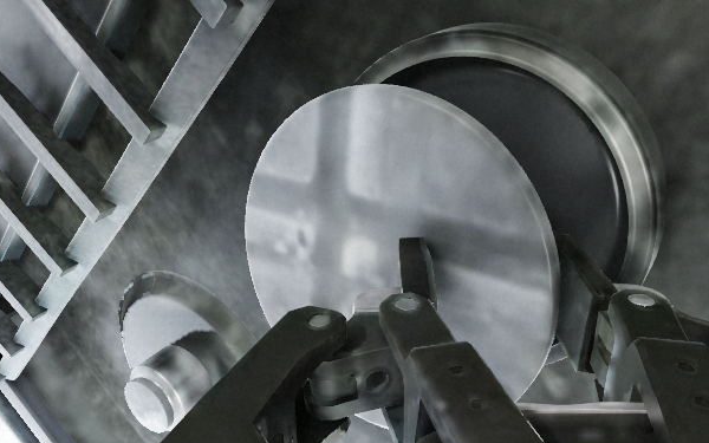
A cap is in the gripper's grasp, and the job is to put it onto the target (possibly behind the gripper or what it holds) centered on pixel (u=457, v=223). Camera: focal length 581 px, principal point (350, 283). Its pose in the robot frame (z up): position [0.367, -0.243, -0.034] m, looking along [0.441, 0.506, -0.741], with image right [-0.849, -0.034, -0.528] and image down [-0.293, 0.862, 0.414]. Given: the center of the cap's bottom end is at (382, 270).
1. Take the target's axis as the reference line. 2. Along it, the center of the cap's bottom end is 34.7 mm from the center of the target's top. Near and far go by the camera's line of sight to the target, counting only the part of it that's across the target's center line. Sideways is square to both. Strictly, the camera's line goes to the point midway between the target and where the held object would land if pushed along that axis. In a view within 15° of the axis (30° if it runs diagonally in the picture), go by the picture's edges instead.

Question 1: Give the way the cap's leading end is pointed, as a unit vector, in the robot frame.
[-0.08, 0.08, -0.99]
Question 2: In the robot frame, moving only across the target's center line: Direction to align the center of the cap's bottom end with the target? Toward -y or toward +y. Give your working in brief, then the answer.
Move toward the bottom of the picture ≈ 3.8 mm, along [-0.78, 0.63, 0.00]
Move further from the camera ≈ -10.7 mm, along [0.63, 0.78, 0.00]
y: 3.8 × 0.63 + -10.7 × 0.78 = -6.0 mm
Answer: -y
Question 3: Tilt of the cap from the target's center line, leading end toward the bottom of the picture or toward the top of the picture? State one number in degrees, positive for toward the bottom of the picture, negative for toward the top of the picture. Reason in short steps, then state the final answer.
Leading end at (382, 270)
10 mm back along its center line: (364, 280)
If it were straight, that would be at (366, 283)
The difference has a component of 3.7 px toward the top of the picture
At about 3.31 px/mm, that's 3.7 / 3.31 = 1.1 mm
Its tail end leans asin(1.1 / 10) = 6° that way, so its leading end points toward the bottom of the picture
Answer: 6
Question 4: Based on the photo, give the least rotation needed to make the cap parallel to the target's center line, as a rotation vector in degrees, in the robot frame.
[-5, -4, 0]
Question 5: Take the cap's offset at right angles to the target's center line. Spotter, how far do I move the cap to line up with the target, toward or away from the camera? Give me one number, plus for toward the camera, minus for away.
+10.7 mm
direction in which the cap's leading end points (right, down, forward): [0.59, -0.32, 0.74]
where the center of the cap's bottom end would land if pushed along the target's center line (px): (429, 231)
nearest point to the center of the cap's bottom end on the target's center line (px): (412, 261)
